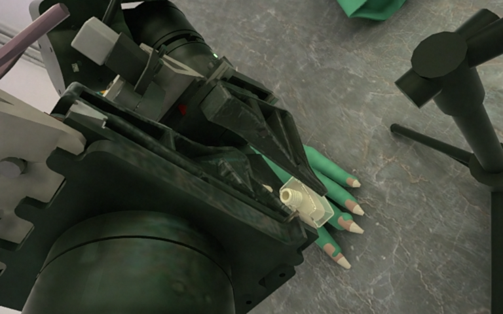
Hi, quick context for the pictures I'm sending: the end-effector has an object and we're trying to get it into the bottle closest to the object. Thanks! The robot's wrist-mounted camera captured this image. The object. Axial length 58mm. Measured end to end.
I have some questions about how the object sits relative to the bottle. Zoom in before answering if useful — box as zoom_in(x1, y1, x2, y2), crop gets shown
zoom_in(230, 150, 330, 250)
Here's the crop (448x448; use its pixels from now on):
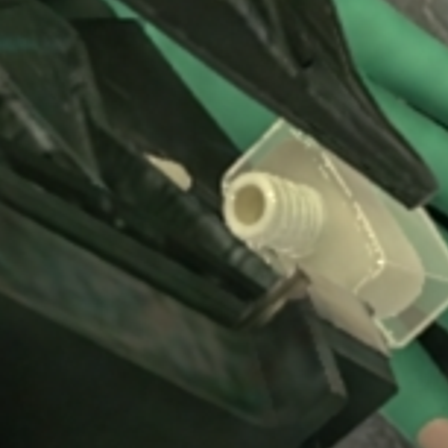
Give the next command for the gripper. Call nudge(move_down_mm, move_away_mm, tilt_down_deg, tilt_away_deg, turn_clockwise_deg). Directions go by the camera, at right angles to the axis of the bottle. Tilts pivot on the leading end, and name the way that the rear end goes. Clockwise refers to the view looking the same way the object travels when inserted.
nudge(-0.1, 0.3, 0, -2, 0)
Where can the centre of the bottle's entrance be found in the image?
(248,204)
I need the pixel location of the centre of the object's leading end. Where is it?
(185,182)
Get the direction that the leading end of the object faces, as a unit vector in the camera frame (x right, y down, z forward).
[0.67, 0.30, 0.68]
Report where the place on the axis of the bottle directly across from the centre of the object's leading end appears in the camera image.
(184,181)
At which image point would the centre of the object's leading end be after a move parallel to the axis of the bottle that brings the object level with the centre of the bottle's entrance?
(249,205)
